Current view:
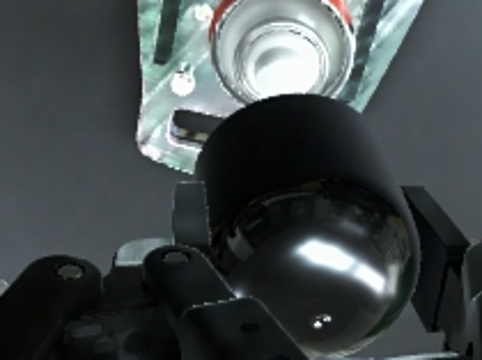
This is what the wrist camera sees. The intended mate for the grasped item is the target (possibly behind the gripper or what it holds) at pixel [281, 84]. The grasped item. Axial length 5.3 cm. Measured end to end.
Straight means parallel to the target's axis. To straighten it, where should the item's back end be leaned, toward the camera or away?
It should be leaned toward the camera.

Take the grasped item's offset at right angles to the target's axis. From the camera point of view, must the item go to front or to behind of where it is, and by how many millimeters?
To front, 9.3 mm

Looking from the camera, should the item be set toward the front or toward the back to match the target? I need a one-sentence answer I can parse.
It should be set toward the front.

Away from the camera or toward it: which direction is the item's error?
Away from the camera.

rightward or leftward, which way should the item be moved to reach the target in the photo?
leftward

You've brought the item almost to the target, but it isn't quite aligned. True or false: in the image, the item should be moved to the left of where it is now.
True

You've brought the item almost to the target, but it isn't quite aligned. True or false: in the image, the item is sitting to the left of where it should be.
False

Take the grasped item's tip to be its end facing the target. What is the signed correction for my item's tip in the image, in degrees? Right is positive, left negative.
7°
